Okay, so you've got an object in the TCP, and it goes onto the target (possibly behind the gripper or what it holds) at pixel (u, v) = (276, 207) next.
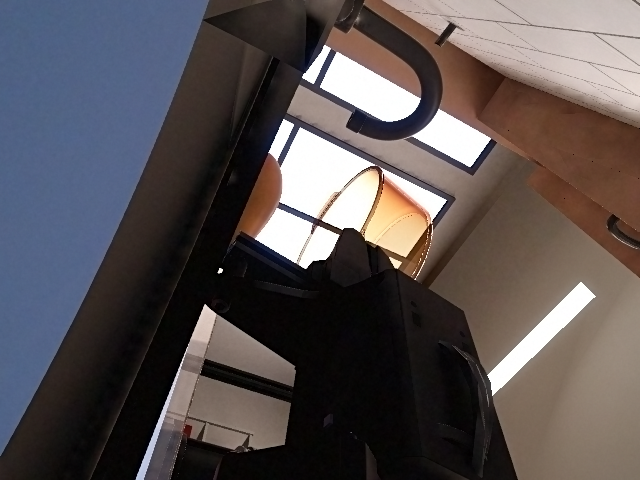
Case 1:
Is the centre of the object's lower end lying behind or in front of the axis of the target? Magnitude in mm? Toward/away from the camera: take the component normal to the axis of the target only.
Unclear from this view: somewhere between 2.0 mm in front and 15.0 mm behind. A closer look or another angle would help.
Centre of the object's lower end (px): [331, 231]
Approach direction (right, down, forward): [-0.89, -0.38, -0.25]
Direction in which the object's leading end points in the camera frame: [-0.82, -0.51, -0.25]
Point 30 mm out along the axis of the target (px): [329, 230]
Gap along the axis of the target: 34.3 mm
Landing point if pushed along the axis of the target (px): [273, 205]
